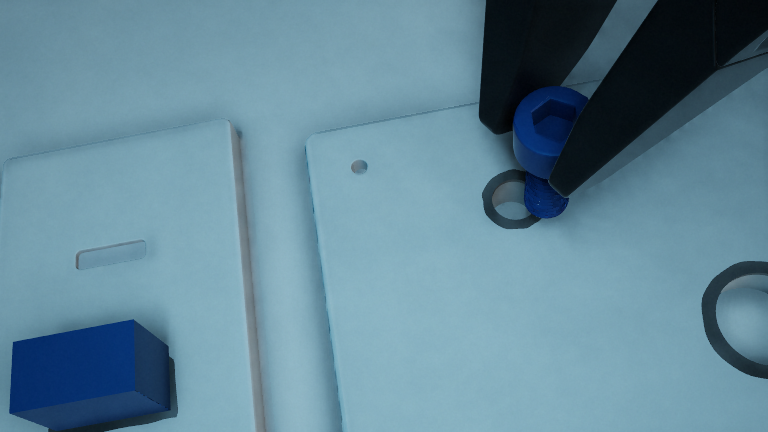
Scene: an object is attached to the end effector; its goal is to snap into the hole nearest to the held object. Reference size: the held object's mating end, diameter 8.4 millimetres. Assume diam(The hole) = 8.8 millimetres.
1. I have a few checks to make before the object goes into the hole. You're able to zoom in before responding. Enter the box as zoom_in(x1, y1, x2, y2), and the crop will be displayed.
zoom_in(450, 60, 630, 240)
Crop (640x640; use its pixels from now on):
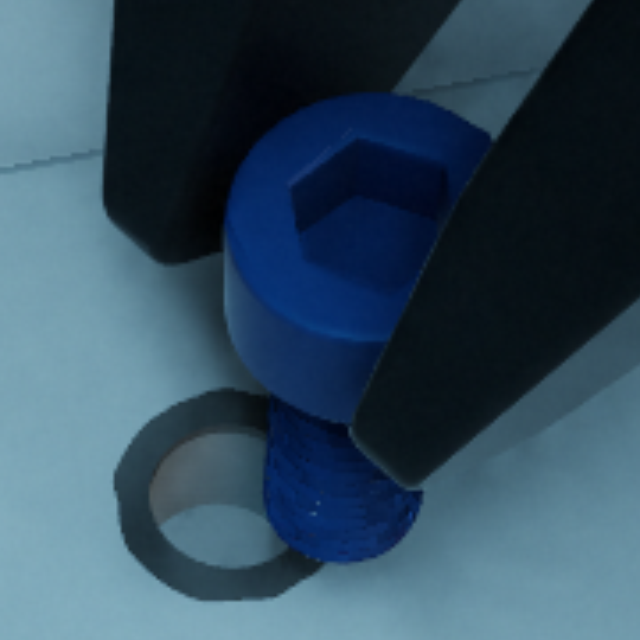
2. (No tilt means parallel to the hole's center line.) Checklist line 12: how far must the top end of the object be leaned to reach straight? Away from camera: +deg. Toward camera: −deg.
2°
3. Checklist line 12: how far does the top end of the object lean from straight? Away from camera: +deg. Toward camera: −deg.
-2°
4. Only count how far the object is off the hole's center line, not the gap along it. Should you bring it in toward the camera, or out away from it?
Out away from it
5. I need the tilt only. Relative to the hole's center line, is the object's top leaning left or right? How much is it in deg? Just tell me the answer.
4° left
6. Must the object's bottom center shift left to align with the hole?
Yes
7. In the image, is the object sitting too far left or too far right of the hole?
Right
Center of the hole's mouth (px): (230, 495)
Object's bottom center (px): (341, 498)
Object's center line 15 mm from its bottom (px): (352, 363)
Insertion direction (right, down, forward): [0.09, 0.43, 0.90]
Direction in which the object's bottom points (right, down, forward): [0.16, 0.41, 0.90]
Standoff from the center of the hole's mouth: 4.3 mm
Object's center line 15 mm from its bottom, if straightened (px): (375, 357)
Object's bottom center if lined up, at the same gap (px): (235, 459)
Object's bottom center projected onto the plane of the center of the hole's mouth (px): (333, 534)
